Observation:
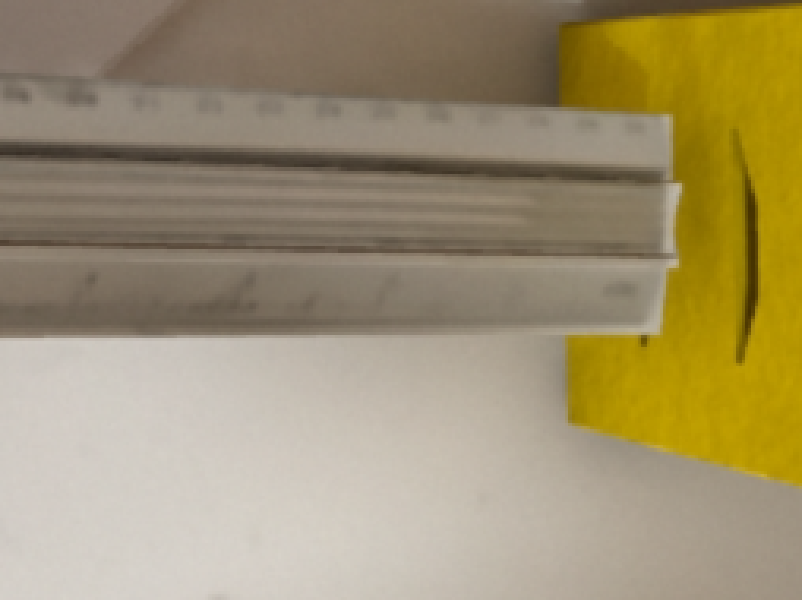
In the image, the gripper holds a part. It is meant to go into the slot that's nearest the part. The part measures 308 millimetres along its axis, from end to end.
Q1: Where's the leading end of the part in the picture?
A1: [669, 224]
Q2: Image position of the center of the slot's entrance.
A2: [745, 247]
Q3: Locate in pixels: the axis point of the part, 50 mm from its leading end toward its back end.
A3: [413, 217]
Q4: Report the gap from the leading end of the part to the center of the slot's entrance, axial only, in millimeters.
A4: 7.5 mm
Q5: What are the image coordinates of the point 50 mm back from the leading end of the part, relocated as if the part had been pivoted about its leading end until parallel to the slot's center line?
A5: [339, 240]
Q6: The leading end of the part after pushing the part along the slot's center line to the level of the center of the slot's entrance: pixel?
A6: [717, 222]
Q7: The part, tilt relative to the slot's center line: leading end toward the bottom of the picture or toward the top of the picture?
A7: Down
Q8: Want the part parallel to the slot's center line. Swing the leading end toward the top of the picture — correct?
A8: Yes
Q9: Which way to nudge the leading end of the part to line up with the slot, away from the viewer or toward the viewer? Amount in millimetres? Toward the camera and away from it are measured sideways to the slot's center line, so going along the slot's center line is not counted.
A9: Toward, 5.6 mm
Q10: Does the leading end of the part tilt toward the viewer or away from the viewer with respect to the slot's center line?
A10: Away
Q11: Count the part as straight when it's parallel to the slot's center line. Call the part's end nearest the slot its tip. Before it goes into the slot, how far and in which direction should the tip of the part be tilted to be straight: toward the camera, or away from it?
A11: 19° toward the camera
